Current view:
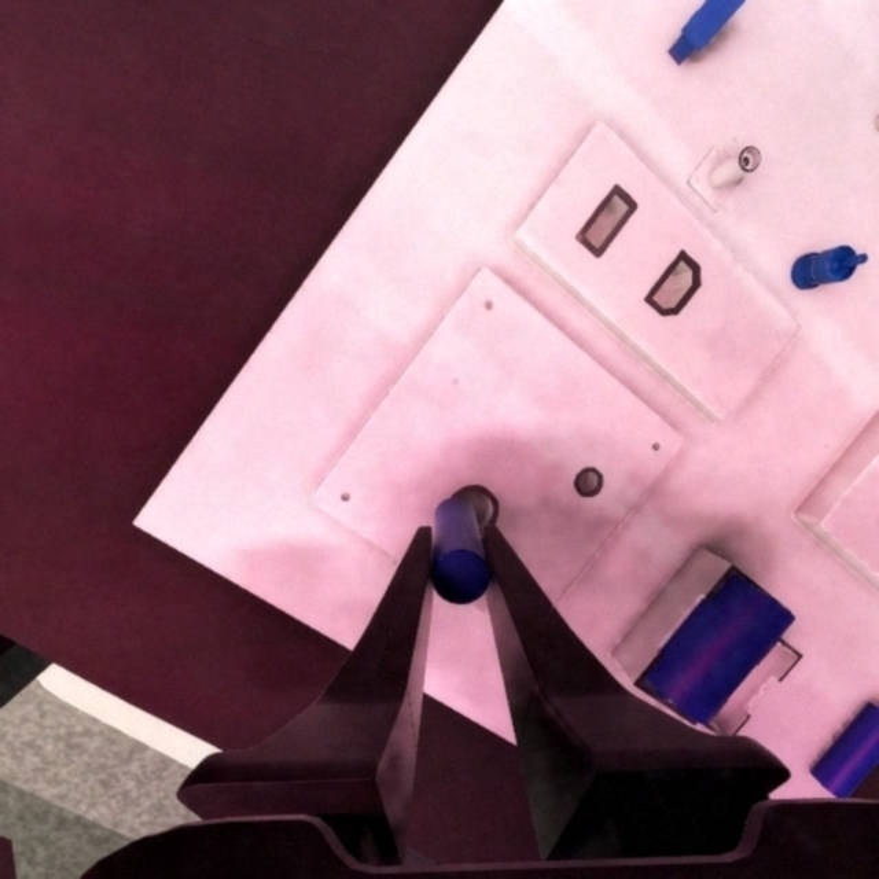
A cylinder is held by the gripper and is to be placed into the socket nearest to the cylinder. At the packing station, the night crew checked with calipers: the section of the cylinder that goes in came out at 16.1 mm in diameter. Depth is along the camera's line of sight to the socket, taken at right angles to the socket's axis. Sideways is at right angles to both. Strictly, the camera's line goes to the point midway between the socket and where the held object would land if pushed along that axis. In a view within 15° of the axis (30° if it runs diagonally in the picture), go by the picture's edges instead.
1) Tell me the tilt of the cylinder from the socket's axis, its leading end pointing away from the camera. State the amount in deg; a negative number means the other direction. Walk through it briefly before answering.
Leading end at [454, 516]
30 mm back along its center line: [457, 548]
If it were straight, that would be at [469, 549]
The difference has a component of 6.9 px nearer to the camera
At about 2.9 px/mm, that's 6.9 / 2.9 = 2.4 mm
Its rear end leans asin(2.4 / 30) = 5° that way, so its leading end points further from the camera
Answer: 5

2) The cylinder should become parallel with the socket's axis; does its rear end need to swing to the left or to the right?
right

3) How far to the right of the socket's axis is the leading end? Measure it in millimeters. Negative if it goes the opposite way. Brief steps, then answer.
Leading end at [454, 516], socket at [472, 512]
Gap along the axis ≈ 3.1 mm
Pushed straight in, it lands at [453, 514]
Its miss has a component of 17.9 px to the left
Scale that way ≈ 2.5 px/mm
Offset = 17.9 / 2.5 = 7.2 mm
Answer: -7.2
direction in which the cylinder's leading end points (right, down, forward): [0.01, -0.14, 0.99]
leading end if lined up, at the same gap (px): [474, 514]
